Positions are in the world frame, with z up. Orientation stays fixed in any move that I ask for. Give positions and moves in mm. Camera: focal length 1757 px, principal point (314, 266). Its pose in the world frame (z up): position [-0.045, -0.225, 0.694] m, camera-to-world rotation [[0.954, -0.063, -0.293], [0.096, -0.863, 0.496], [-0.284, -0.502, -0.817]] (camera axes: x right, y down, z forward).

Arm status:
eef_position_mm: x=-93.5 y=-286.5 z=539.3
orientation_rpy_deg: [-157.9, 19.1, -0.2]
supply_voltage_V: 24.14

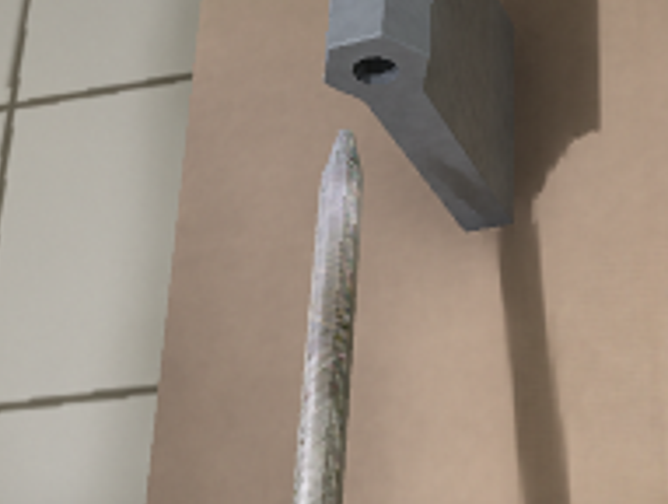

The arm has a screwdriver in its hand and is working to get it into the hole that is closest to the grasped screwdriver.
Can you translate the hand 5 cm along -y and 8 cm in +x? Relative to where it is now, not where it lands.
x=80.0 y=-50.0 z=0.0
